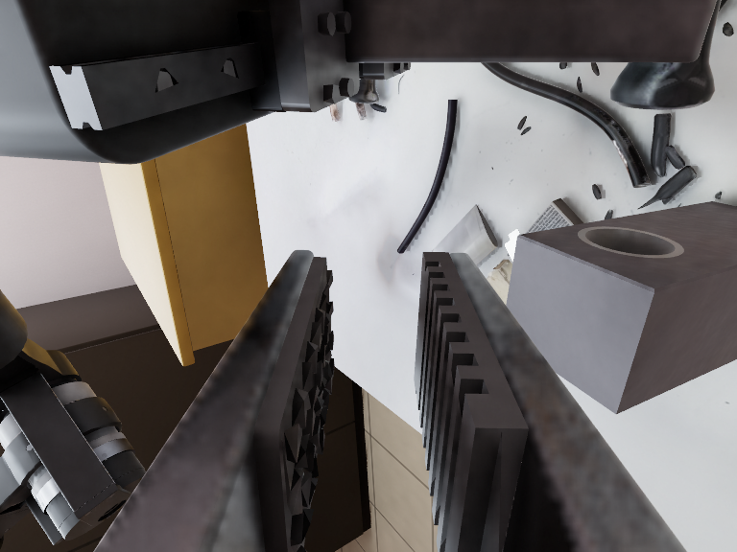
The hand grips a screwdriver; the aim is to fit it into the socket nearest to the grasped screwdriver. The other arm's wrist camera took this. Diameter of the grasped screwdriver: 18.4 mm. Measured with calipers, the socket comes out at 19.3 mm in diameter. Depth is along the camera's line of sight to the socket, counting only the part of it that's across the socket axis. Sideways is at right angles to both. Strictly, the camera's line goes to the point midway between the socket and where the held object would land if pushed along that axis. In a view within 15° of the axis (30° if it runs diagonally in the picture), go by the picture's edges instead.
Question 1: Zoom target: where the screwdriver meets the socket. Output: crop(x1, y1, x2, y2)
crop(467, 30, 737, 300)
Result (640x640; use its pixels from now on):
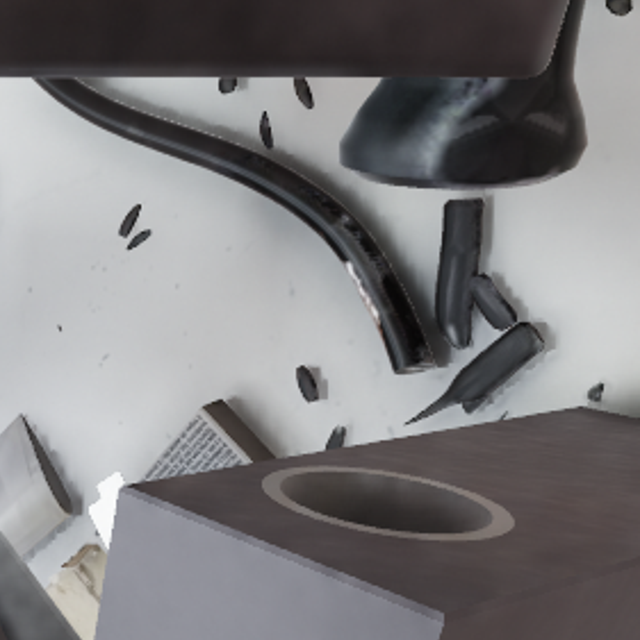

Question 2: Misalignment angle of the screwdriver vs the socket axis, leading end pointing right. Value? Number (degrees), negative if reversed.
1

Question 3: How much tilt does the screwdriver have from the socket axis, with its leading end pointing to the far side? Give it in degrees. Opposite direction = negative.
8

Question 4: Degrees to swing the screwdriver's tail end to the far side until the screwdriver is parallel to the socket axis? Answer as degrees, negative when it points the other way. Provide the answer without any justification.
8

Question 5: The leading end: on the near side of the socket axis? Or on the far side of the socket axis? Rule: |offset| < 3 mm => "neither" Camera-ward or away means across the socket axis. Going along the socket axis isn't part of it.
Near side

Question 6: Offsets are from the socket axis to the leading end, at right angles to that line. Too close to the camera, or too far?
Too close.

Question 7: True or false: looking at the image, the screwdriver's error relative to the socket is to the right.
False
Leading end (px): (449, 176)
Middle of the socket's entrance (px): (382, 499)
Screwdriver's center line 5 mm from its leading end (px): (463, 115)
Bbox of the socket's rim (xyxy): [279, 471, 493, 534]
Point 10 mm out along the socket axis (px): (408, 404)
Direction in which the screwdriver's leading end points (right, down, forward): [0.08, 0.86, 0.50]
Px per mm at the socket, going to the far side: 2.7
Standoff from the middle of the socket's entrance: 31.2 mm
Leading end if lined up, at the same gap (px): (470, 176)
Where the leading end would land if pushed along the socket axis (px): (361, 507)
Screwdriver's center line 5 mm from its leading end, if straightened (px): (465, 114)
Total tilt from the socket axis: 8 degrees
